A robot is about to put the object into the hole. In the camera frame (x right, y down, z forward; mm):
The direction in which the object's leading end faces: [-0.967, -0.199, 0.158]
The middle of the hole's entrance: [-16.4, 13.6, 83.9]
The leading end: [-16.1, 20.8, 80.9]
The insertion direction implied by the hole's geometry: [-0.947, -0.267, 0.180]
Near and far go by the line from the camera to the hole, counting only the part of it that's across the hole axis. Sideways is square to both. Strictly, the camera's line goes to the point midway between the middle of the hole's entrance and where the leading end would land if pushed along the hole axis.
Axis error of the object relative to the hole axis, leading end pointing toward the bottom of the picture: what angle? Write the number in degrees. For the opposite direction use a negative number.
+4.3
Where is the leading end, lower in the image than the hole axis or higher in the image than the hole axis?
Lower
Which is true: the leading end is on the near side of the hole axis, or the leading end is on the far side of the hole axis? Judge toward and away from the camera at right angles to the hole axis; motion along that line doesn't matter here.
Near side
